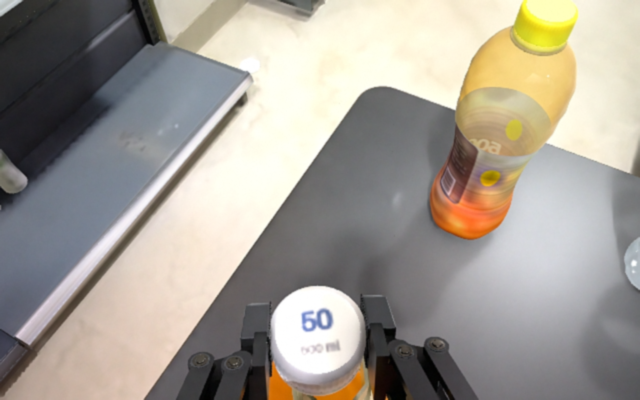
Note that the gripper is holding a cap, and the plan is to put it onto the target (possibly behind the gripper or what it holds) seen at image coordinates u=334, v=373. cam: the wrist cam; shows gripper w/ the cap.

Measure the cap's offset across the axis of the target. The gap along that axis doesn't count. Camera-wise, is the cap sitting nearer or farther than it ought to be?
farther
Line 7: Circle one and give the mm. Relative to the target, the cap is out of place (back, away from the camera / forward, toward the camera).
Back, away from the camera, 5.8 mm
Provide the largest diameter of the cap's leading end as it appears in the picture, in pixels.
91 px
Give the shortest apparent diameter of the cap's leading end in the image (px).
91 px
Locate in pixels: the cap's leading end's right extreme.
[363, 347]
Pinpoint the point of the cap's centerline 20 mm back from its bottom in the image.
[317, 330]
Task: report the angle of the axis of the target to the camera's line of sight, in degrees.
14.5 degrees
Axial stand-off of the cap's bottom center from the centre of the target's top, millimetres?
Hard to tell when looking along the axis: probably 0 to 17 mm. A side view would settle it.
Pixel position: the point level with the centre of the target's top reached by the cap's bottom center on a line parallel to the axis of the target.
[318, 357]
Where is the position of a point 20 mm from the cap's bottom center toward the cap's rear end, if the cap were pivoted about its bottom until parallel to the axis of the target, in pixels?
[316, 329]
